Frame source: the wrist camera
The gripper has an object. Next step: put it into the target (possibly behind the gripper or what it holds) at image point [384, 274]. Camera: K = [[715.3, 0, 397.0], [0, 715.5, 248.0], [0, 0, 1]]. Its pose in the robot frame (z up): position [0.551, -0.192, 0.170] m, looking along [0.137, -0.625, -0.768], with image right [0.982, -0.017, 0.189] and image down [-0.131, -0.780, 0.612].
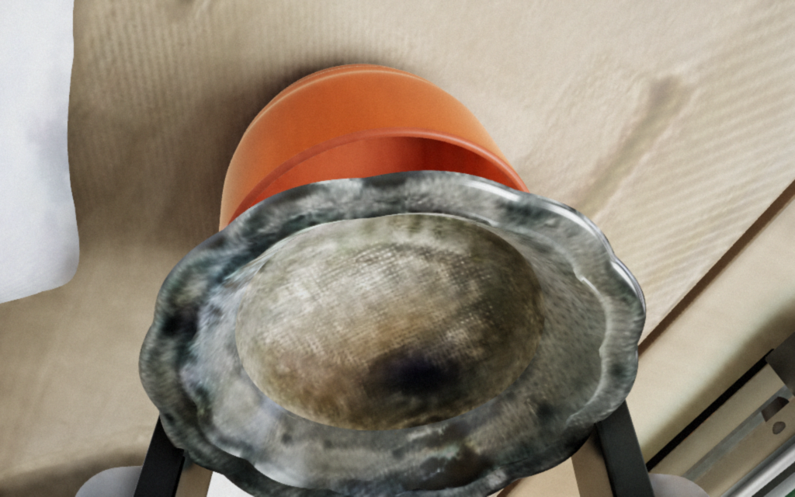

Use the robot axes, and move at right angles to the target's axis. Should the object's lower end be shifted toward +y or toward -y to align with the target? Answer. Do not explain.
-y
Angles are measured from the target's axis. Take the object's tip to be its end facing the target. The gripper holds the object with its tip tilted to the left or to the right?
The tip is tilted to the right.
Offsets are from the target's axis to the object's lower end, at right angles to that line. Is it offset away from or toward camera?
Toward
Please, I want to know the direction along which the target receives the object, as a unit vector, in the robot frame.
[0.00, 0.00, -1.00]
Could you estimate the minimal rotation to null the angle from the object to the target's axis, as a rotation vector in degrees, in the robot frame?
[0, 7, 0]
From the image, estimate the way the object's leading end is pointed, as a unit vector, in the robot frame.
[0.11, 0.01, -0.99]
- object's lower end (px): (386, 277)
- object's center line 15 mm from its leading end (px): (391, 327)
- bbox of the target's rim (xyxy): [225, 138, 533, 381]
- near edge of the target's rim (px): (348, 143)
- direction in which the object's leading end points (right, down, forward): [-0.08, -0.63, 0.77]
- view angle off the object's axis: 41°
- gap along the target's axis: 8 mm
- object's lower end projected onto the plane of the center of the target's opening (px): (379, 252)
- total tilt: 7°
